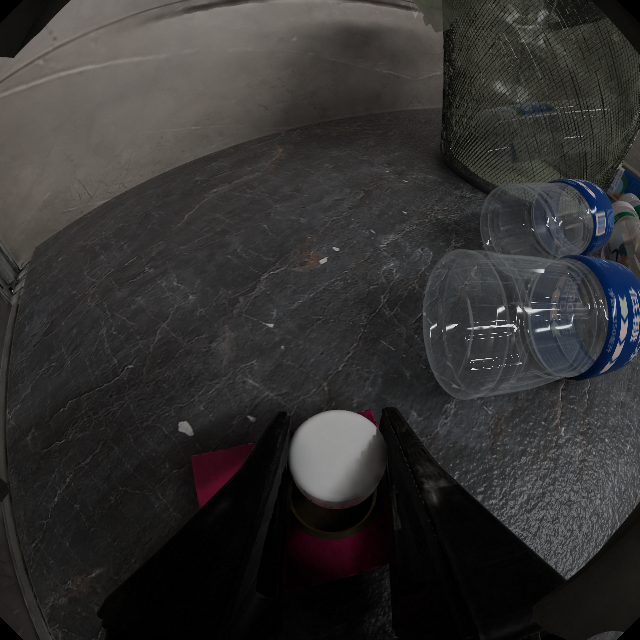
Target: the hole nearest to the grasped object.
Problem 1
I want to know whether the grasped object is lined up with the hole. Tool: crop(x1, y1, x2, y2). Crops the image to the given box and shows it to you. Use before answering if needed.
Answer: crop(220, 390, 420, 590)
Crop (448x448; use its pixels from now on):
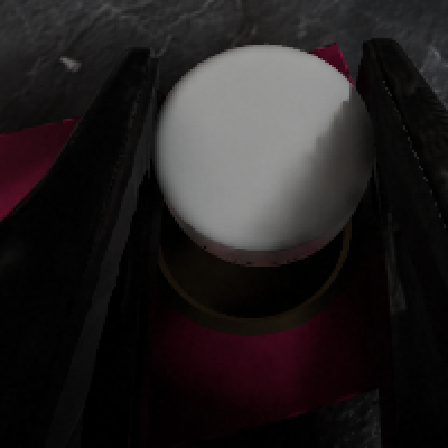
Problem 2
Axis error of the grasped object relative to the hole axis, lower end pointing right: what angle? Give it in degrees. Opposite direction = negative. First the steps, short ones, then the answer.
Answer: Lower end at (262, 171)
10 mm back along its center line: (263, 153)
If it were straight, that would be at (263, 160)
The difference has a component of 0.3 px right
At about 7.36 px/mm, that's 0.3 / 7.36 = 0.0 mm
Its upper end leans asin(0.0 / 10) = 0° that way
Answer: 0
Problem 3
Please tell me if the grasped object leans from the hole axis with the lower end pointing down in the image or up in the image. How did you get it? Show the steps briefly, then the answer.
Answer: Lower end at (262, 171)
10 mm back along its center line: (263, 153)
If it were straight, that would be at (263, 160)
The difference has a component of 6.9 px up in the image
At about 6.99 px/mm, that's 6.9 / 6.99 = 1.0 mm
Its upper end leans asin(1.0 / 10) = 6° that way, so its lower end points down in the image
Answer: Down
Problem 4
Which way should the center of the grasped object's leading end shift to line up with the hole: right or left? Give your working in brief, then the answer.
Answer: Lower end at (262, 171), hole at (250, 226)
Gap along the axis ≈ 7.8 mm
Pushed straight in, it lands at (262, 178)
Its miss has a component of 12.2 px right
Scale that way ≈ 6.31 px/mm
Offset = 12.2 / 6.31 = 1.9 mm
Answer: Left
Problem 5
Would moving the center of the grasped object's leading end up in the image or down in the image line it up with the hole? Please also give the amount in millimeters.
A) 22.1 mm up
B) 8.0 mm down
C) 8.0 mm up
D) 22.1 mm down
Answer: B
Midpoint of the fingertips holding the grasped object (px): (260, 81)
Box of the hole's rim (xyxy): [150, 132, 350, 321]
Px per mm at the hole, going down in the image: 6.0
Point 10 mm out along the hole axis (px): (250, 221)
